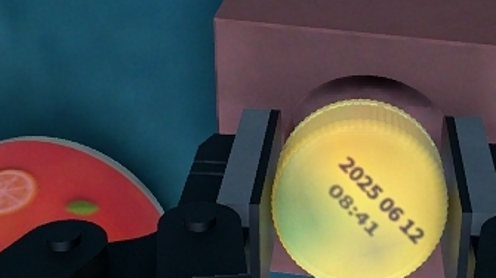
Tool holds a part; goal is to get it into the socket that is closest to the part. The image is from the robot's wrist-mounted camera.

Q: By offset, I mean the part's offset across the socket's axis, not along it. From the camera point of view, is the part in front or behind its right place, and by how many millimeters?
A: In front, 4.2 mm

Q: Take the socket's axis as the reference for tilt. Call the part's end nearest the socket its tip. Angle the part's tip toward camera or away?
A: toward

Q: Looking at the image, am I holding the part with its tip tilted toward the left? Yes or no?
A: Yes

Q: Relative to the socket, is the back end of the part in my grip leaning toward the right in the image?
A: Yes

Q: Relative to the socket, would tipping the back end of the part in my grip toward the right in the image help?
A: No
